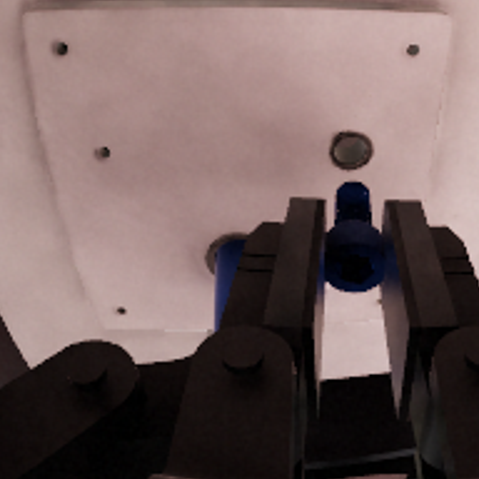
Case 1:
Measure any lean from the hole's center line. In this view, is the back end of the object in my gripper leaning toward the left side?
Yes
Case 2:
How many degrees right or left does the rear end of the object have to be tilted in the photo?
8° right.
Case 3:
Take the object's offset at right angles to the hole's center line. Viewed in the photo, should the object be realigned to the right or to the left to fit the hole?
Right
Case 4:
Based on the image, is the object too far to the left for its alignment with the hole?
Yes
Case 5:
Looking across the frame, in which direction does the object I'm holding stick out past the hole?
To the left.
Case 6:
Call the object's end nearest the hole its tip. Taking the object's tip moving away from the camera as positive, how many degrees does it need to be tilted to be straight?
-7°
